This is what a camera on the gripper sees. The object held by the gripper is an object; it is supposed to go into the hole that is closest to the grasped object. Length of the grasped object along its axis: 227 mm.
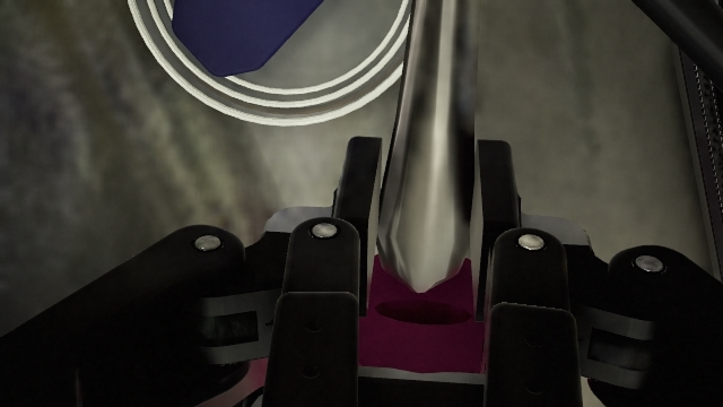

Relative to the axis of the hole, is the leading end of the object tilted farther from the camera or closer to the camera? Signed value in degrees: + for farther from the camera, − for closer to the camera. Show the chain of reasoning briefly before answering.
Leading end at (418, 284)
50 mm back along its center line: (437, 104)
If it were straight, that would be at (436, 120)
The difference has a component of 16.9 px farther from the camera
At about 3.21 px/mm, that's 16.9 / 3.21 = 5.3 mm
Its back end leans asin(5.3 / 50) = 6° that way, so its leading end points closer to the camera
Final answer: -6

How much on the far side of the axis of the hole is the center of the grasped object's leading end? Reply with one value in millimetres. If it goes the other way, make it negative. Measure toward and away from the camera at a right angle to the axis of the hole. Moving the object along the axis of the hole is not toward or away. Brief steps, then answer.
Leading end at (418, 284), hole at (423, 312)
Gap along the axis ≈ 14.8 mm
Pushed straight in, it lands at (414, 321)
Its miss has a component of 10.6 px closer to the camera
Scale that way ≈ 3.2 px/mm
Offset = 10.6 / 3.2 = 3.3 mm
Final answer: -3.3
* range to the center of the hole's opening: 21.7 cm
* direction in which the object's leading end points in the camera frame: [-0.03, 0.77, 0.63]
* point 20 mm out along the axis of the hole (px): (429, 259)
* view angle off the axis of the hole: 38 degrees
